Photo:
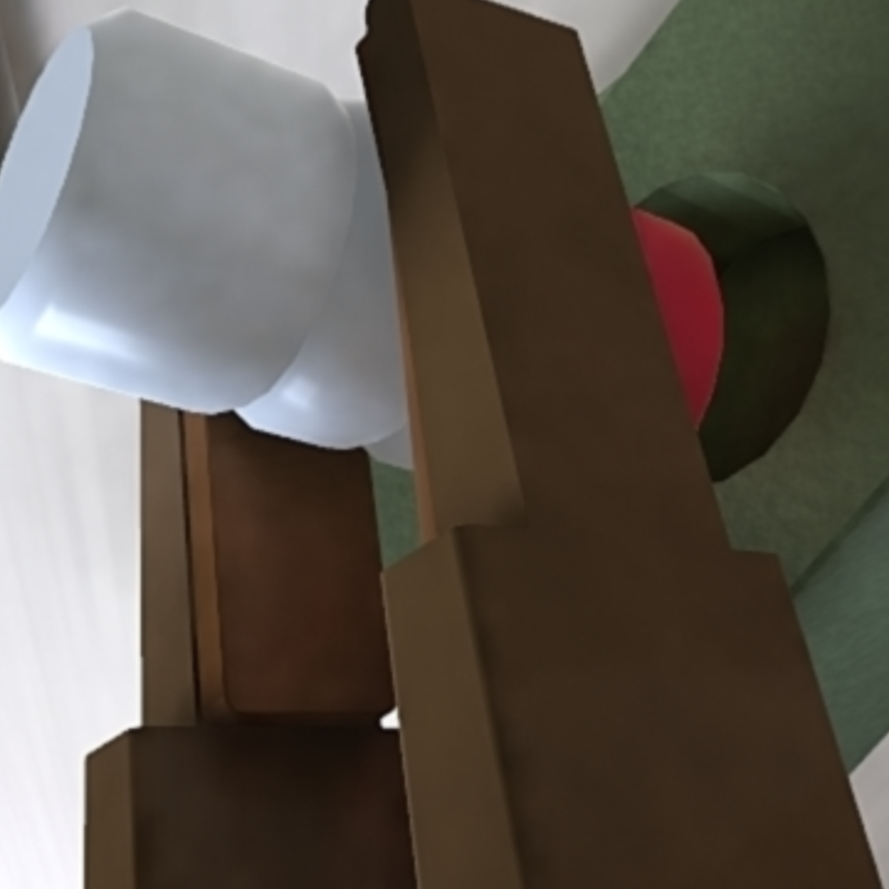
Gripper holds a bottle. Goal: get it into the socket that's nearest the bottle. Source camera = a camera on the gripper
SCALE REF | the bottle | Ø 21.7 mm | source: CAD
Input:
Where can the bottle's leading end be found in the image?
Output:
(636, 367)
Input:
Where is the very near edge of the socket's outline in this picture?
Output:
(819, 371)
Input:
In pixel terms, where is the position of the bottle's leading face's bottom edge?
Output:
(589, 509)
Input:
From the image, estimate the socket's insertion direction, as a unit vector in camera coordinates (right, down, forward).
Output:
[0.67, 0.29, 0.69]
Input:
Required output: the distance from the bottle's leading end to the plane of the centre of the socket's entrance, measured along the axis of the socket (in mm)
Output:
4.0 mm
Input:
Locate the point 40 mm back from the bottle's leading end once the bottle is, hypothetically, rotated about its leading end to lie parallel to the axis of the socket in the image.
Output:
(173, 210)
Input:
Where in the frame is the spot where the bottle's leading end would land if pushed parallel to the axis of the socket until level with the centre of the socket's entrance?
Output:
(671, 378)
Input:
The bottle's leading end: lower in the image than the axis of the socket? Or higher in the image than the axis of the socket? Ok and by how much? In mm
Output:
lower, 4.0 mm
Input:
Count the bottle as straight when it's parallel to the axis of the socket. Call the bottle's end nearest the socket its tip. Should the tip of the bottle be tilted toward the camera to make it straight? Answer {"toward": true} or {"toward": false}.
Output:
{"toward": false}
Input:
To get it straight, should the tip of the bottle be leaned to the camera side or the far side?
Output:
Lean it 16° to the far side.
